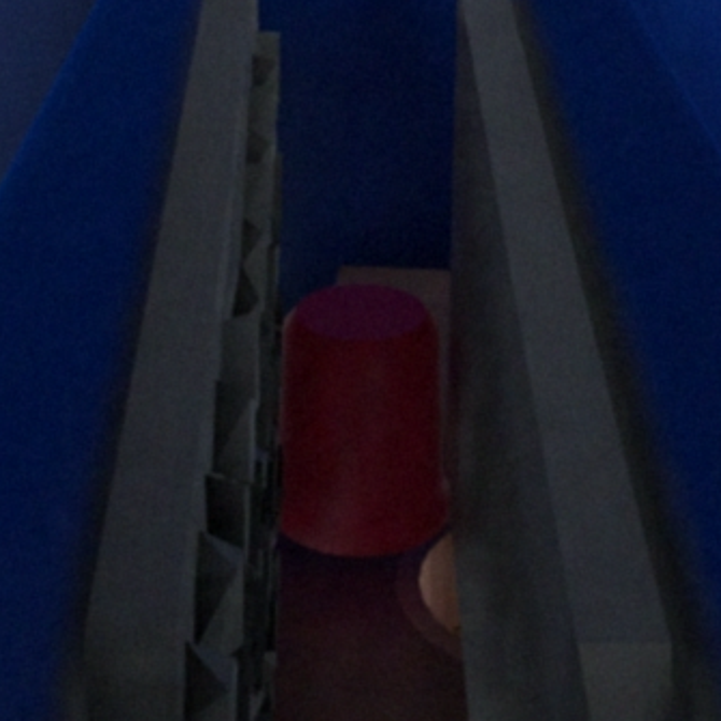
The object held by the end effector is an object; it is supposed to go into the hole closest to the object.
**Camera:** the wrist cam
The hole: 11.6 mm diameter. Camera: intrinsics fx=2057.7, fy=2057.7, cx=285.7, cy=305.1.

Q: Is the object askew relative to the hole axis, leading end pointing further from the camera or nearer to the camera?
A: nearer

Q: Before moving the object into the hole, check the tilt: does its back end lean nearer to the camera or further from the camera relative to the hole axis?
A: further

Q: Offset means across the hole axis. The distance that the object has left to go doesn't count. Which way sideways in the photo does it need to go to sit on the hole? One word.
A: right

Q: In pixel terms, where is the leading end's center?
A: [360, 508]

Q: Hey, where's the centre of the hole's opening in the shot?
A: [544, 582]

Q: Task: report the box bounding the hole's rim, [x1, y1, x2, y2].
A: [420, 510, 670, 662]

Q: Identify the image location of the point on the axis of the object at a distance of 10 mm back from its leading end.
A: [361, 311]

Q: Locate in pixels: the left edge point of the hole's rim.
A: [419, 578]

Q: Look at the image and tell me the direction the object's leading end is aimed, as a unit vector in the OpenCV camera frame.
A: [0.01, 0.90, 0.43]

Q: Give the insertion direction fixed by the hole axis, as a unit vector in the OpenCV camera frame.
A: [0.02, 0.87, 0.49]

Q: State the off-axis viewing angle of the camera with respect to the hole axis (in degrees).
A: 53

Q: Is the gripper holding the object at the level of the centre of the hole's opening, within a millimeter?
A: no

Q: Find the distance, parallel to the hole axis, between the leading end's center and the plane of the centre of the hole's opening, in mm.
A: 4.3 mm

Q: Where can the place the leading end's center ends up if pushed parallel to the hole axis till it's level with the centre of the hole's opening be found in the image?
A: [360, 584]

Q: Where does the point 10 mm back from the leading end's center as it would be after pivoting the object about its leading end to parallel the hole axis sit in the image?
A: [359, 320]
